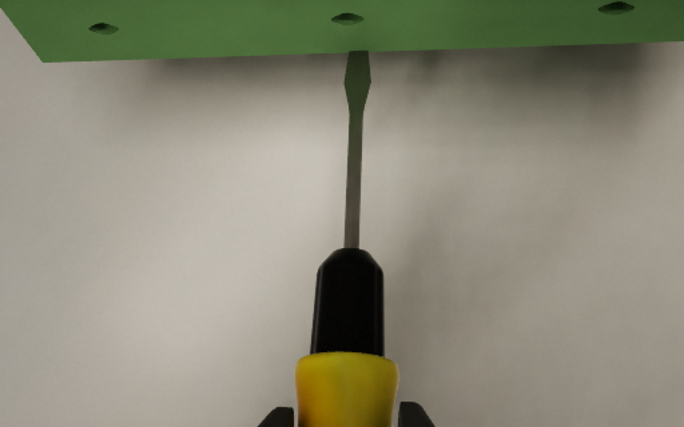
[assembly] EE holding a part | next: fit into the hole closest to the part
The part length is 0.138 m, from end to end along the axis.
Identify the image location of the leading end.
(358, 51)

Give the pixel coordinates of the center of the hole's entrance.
(347, 19)

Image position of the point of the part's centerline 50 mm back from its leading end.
(350, 276)

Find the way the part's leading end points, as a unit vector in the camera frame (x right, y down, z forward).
[0.04, -0.90, 0.43]

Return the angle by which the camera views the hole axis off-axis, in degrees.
48°

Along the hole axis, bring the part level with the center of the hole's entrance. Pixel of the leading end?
(359, 43)

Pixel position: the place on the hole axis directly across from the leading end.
(346, 26)

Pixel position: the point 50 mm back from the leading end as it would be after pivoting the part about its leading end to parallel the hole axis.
(345, 274)

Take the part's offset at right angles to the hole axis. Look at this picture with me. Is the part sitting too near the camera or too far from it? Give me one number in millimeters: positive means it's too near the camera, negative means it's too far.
-7.1 mm

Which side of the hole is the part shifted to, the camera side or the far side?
The far side, 7.1 mm.

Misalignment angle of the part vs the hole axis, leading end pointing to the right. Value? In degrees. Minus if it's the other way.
-1

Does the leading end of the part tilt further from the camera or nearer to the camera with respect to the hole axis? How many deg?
Nearer, 1°

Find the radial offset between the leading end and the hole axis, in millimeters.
7.6 mm
